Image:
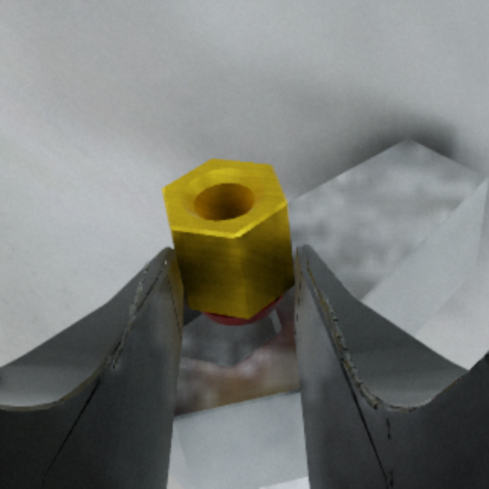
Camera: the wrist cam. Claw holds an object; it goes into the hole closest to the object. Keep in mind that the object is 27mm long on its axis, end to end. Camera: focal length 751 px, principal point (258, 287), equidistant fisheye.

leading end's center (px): (239, 294)
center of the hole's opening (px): (219, 318)
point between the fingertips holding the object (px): (235, 239)
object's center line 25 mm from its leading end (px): (224, 201)
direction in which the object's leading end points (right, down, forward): [0.10, 0.70, 0.71]
